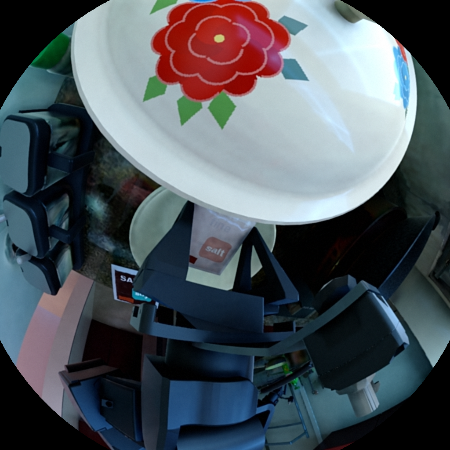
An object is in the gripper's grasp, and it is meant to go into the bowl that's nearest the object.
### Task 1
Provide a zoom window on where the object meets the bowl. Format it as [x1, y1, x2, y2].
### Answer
[80, 60, 340, 320]
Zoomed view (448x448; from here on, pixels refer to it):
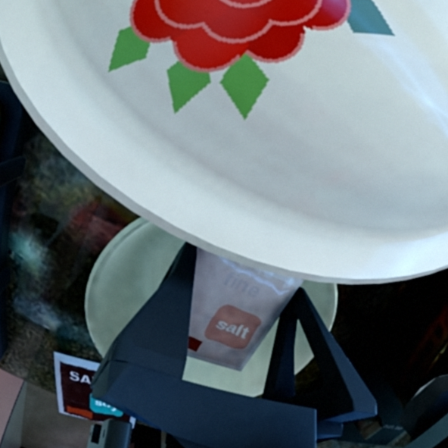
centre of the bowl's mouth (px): (214, 328)
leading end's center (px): (222, 312)
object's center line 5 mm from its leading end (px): (223, 317)
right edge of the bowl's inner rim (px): (332, 310)
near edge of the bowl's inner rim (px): (197, 205)
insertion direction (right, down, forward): [-0.17, -0.52, 0.83]
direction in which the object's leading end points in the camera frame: [-0.23, -0.46, 0.86]
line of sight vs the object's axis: 34°
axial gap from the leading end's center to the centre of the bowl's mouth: 11.7 mm
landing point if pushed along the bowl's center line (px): (220, 299)

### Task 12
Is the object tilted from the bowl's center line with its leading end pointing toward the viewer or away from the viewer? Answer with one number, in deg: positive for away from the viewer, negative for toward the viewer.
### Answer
+4

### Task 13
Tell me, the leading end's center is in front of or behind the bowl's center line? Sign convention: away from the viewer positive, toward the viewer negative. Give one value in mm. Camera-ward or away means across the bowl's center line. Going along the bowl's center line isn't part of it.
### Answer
-20.9

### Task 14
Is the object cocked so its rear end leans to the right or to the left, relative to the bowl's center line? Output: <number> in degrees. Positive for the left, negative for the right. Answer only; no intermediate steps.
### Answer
-4
